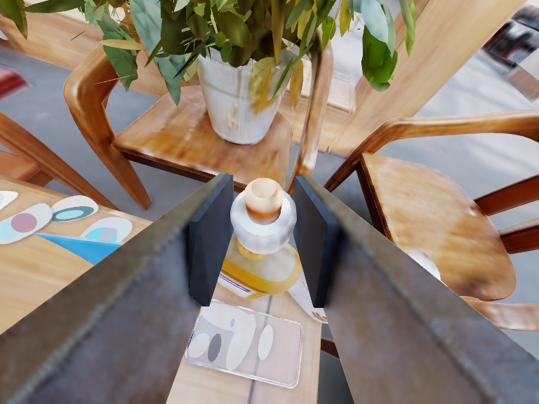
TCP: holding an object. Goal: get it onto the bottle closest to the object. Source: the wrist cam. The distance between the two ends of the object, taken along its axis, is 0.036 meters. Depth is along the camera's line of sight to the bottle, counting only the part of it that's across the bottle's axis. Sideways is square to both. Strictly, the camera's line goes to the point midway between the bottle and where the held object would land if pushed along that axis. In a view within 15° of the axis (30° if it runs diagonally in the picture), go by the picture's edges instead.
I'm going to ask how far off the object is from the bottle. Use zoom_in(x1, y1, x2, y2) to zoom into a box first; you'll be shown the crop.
zoom_in(220, 170, 340, 290)
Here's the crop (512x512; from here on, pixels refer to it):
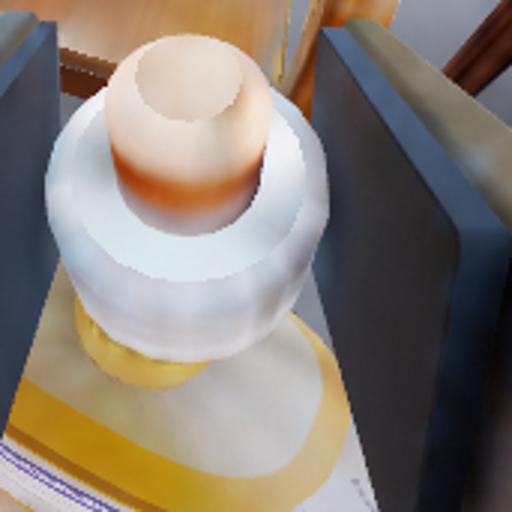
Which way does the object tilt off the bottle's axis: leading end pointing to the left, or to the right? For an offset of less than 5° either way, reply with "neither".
right
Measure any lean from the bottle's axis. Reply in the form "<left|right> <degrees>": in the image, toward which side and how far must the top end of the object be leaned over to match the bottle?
right 10
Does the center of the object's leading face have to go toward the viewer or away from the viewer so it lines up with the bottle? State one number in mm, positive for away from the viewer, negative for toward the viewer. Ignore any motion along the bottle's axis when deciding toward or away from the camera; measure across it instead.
0.1
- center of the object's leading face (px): (188, 240)
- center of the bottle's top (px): (167, 276)
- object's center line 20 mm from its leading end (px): (188, 165)
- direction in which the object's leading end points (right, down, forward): [-0.03, 0.51, 0.86]
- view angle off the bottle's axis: 21°
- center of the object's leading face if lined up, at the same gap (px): (185, 238)
